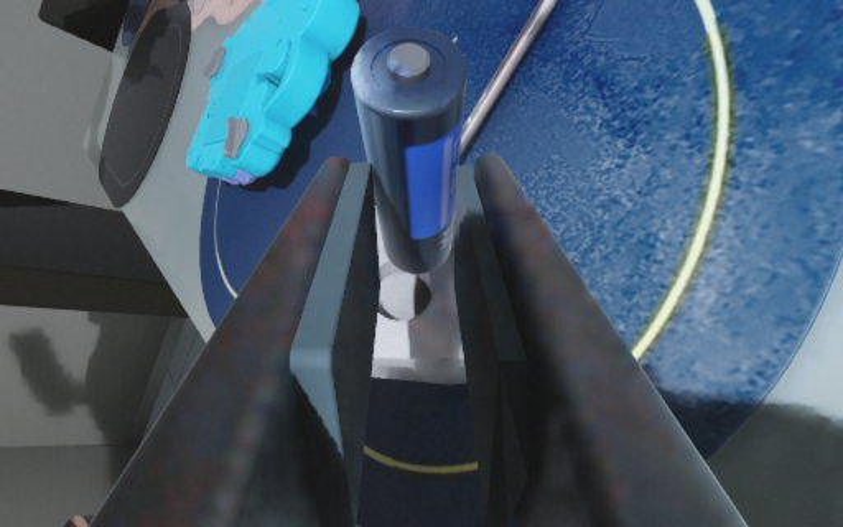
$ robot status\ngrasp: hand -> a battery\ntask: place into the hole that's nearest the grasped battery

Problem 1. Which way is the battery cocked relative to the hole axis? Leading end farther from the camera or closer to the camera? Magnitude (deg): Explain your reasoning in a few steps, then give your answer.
If it were straight, the battery would be seen about 22° from end-on
It's seen about 26° from end-on
Its back end leans 26 - 22 = 4° farther from the camera, so its leading end points closer to the camera
Answer: 4 deg closer
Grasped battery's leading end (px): (417,244)
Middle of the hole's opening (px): (400,289)
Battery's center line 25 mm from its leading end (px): (414,177)
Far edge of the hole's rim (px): (396,259)
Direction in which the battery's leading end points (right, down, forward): [0.02, 0.40, 0.92]
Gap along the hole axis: 33.0 mm
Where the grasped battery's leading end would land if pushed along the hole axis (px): (420,289)
